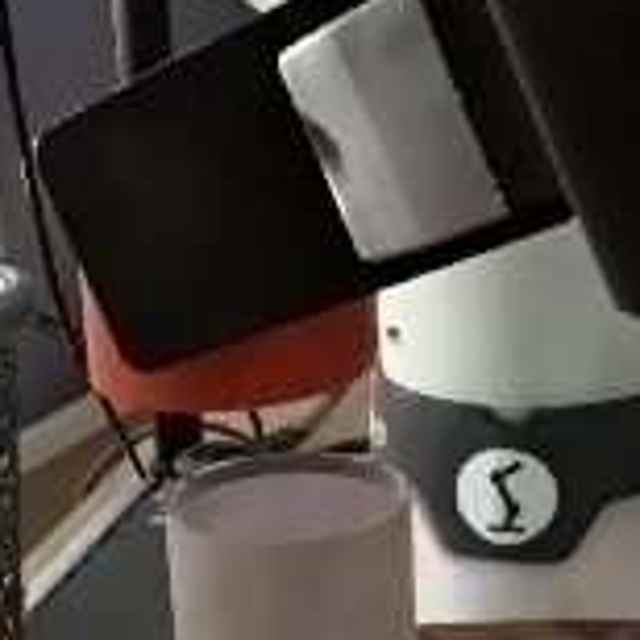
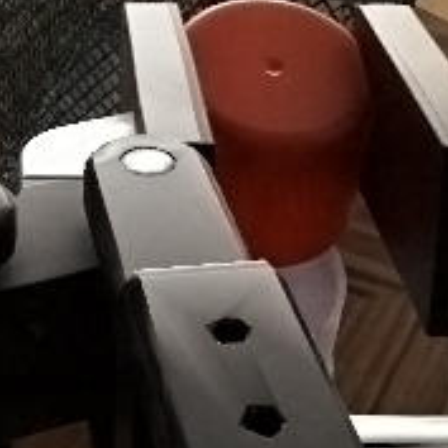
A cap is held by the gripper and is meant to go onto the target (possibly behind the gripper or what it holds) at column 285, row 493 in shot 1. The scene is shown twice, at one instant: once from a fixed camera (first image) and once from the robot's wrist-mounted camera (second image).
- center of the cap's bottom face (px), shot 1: (231, 368)
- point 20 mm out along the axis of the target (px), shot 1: (273, 290)
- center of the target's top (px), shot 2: (258, 270)
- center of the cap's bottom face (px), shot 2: (253, 183)
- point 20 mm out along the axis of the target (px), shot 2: (277, 171)
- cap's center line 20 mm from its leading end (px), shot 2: (271, 75)
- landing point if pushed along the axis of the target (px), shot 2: (242, 245)
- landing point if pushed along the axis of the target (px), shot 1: (240, 496)

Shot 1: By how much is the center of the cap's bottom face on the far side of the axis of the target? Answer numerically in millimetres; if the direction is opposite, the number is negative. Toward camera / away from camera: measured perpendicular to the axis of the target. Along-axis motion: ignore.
0.1

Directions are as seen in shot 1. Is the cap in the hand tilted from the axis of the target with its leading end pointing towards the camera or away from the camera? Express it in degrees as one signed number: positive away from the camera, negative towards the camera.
0

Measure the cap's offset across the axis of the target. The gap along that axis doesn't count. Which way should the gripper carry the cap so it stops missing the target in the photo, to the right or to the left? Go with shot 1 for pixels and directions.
It should carry it to the right.

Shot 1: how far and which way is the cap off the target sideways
4.2 mm left
